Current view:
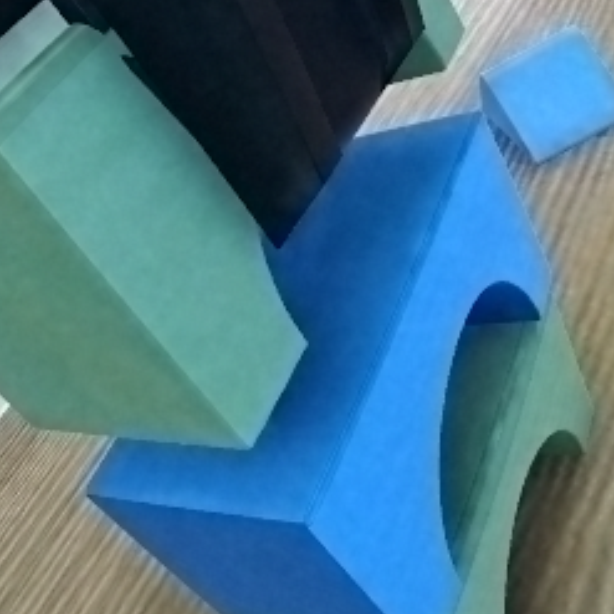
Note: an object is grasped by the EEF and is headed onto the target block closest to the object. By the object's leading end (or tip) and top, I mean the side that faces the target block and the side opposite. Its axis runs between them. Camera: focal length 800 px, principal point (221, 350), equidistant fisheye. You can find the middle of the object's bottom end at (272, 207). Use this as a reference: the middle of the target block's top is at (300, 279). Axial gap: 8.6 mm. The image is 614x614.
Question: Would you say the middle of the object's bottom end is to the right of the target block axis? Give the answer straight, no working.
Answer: Yes

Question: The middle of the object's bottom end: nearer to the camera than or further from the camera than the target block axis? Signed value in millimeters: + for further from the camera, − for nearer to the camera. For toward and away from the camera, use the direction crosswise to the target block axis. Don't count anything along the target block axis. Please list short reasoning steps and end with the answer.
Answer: Leading end at (272, 207), target block at (300, 279)
Gap along the axis ≈ 8.6 mm
Pushed straight on, it lands at (311, 266)
Its miss has a component of 5.4 px further from the camera
Scale that way ≈ 4.65 px/mm
Offset = 5.4 / 4.65 = 1.2 mm
Answer: +1.2

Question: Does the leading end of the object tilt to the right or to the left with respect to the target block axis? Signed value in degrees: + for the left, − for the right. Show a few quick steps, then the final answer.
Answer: Leading end at (272, 207)
10 mm back along its center line: (220, 134)
If it were straight, that would be at (222, 133)
The difference has a component of 1.5 px to the left
At about 9.98 px/mm, that's 1.5 / 9.98 = 0.2 mm
Its top leans asin(0.2 / 10) = 1° that way, so its leading end points to the right
Answer: -1

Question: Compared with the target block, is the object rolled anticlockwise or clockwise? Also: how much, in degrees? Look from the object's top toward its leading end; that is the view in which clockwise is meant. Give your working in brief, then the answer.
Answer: Across its leading end, its midline runs from (126, 442) to (368, 57)
Matched to the target block, that would run from (133, 442) to (361, 59)
So it's rolled about 2° clockwise
Answer: Clockwise, 2°

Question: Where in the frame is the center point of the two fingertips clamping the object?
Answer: (216, 176)

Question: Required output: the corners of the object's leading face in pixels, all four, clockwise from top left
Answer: (280, 83), (469, 30), (253, 454), (34, 432)

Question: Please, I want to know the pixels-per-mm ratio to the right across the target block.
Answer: 9.1

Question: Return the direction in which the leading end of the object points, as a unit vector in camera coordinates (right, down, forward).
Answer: [0.54, 0.66, 0.53]

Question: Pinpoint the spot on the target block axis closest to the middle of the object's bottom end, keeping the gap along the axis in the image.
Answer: (260, 221)

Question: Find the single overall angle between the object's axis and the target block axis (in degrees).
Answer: 1°
